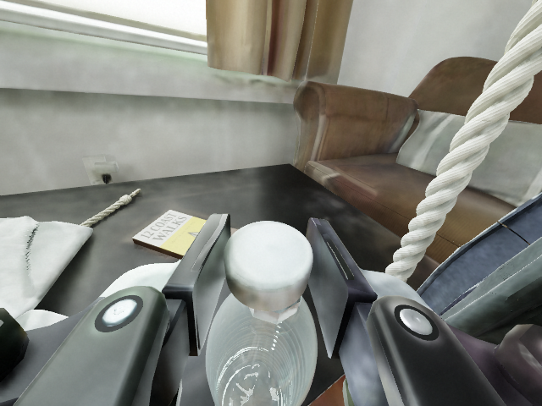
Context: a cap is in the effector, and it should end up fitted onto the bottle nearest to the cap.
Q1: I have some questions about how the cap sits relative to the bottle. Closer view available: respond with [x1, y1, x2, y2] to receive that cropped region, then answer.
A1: [170, 220, 310, 360]
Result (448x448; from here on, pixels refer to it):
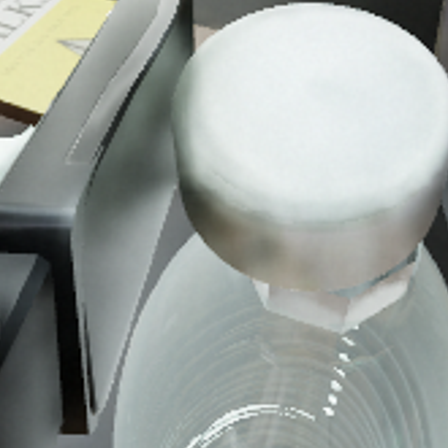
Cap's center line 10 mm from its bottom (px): (315, 99)
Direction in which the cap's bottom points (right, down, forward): [-0.05, 0.83, 0.56]
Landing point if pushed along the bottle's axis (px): (303, 213)

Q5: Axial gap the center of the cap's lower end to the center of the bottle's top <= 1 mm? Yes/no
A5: No
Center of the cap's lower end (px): (311, 159)

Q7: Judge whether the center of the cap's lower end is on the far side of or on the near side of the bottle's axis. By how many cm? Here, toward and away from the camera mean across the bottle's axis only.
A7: Near side, 0.3 cm

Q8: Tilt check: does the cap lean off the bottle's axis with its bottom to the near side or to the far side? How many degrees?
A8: Far side, 1°
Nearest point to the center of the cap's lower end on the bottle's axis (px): (343, 145)
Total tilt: 4°
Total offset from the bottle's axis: 0.4 cm
